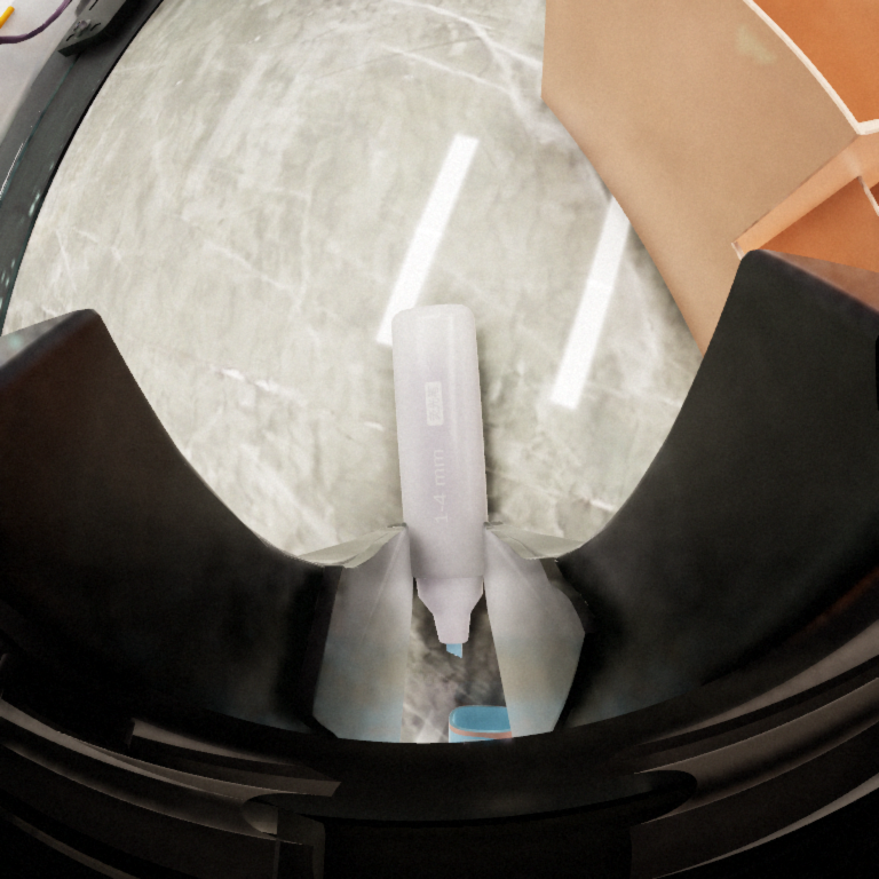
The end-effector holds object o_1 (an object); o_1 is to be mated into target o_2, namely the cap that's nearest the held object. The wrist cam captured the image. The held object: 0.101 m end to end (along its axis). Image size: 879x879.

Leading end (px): [457, 656]
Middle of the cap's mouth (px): [485, 718]
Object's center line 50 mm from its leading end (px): [447, 493]
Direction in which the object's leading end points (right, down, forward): [0.07, 1.00, 0.02]
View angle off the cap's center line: 53 degrees
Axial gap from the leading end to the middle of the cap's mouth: 24.1 mm
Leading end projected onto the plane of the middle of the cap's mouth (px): [457, 718]
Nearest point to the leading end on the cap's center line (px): [488, 655]
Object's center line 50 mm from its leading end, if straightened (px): [458, 493]

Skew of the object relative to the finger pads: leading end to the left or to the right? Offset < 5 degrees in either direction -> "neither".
neither

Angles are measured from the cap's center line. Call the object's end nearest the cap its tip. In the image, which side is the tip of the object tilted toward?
Right

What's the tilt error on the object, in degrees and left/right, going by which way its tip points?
4° right

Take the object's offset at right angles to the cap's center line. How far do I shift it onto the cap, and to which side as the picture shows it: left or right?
9.0 mm to the right

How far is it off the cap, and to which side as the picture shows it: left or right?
9.0 mm to the left
